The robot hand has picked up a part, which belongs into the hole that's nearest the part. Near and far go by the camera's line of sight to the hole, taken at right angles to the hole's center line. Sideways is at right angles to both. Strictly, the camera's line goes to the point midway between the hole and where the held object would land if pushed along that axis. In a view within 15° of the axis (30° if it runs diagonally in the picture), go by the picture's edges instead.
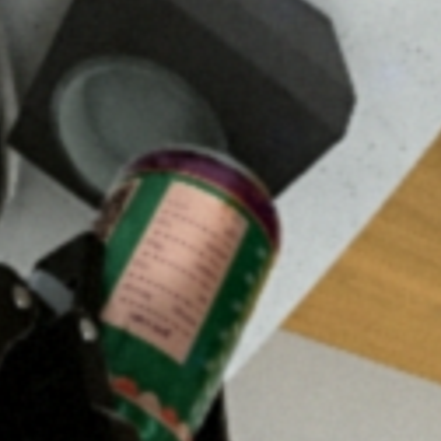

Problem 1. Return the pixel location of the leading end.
[204, 202]

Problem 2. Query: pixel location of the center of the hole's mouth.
[135, 143]

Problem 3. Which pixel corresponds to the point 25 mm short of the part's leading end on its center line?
[175, 259]

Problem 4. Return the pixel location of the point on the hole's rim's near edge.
[170, 81]

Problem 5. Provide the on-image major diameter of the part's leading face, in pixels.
157

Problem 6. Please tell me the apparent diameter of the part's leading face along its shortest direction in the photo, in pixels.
98

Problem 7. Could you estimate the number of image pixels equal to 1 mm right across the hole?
2.9

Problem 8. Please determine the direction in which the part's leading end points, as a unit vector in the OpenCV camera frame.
[0.42, -0.75, 0.51]

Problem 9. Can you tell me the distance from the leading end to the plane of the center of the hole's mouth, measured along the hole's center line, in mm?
10.2

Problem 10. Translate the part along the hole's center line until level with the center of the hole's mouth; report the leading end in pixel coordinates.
[214, 184]

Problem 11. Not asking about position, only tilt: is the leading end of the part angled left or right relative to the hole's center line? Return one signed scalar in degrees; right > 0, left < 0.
-3

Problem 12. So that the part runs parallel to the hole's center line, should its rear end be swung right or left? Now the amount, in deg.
3° left

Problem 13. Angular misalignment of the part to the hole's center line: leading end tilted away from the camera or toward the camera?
Toward

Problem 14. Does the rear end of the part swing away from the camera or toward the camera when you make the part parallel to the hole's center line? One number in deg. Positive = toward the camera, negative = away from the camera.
7
